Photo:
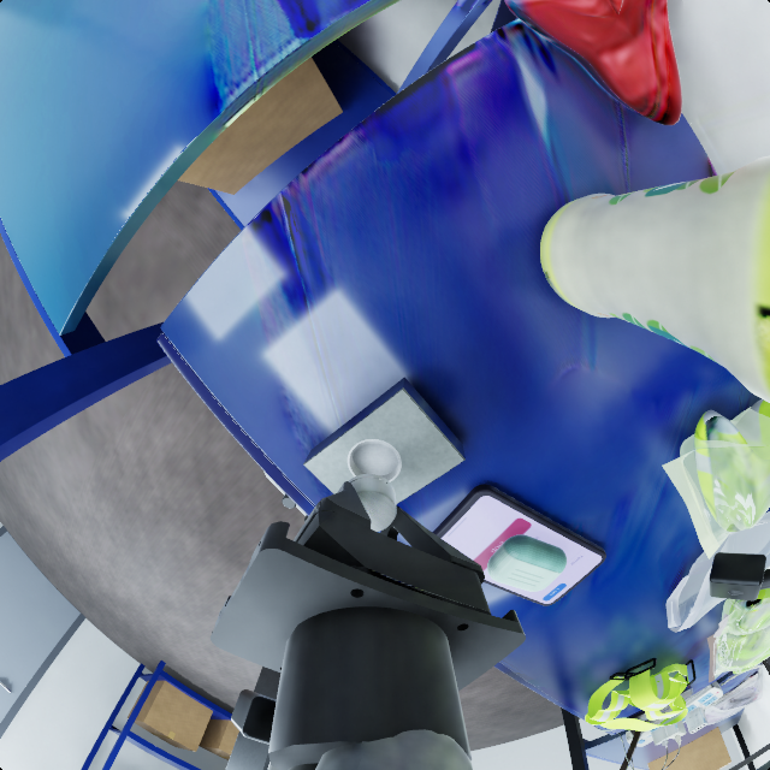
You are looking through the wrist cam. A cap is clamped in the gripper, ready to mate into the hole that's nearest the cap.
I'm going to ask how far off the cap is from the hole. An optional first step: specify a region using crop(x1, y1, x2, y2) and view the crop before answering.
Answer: crop(310, 410, 440, 540)
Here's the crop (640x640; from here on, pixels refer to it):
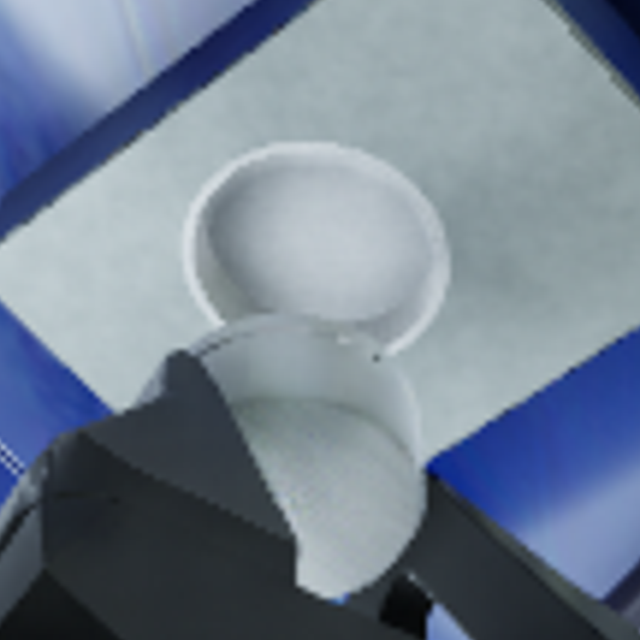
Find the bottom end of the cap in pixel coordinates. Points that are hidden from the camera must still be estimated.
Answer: x=287, y=423
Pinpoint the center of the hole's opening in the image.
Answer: x=314, y=260
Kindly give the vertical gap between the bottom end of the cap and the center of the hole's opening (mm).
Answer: 26 mm
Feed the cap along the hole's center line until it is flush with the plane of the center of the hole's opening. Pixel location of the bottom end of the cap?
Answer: x=312, y=306
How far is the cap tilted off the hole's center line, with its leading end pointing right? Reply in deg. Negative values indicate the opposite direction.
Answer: -7
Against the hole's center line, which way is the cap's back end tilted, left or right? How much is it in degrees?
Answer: Right, 7°
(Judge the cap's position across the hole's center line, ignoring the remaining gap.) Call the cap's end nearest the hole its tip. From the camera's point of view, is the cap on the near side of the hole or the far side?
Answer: The far side.
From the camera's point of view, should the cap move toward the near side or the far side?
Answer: Toward the near side.
